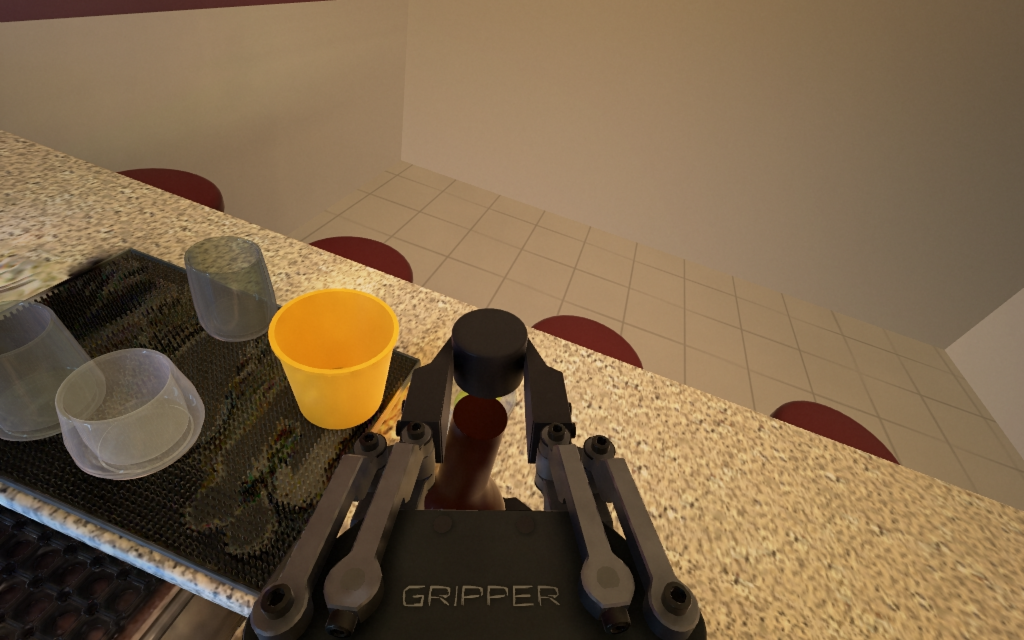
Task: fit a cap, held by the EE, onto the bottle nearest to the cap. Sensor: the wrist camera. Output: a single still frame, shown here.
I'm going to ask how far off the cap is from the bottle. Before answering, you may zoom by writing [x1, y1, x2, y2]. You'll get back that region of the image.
[350, 270, 580, 500]
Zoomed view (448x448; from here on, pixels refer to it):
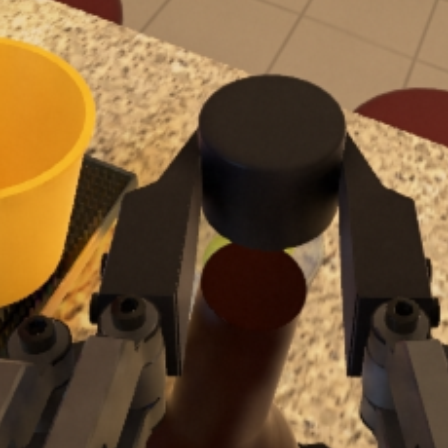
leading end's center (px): (269, 197)
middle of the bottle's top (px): (255, 281)
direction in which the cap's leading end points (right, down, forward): [-0.06, 0.78, 0.62]
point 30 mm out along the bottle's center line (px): (276, 207)
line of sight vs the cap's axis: 44°
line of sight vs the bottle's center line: 36°
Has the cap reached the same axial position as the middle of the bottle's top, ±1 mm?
no
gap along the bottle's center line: 37 mm
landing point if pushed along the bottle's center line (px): (243, 293)
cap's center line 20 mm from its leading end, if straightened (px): (287, 136)
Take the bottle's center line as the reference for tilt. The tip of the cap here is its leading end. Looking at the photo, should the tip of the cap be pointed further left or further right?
It should be pointed further left.
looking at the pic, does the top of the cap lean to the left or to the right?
left
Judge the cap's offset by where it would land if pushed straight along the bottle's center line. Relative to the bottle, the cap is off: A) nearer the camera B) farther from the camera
A
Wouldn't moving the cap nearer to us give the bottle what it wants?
No
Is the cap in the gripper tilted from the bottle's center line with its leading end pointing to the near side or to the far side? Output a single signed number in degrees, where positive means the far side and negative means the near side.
-2
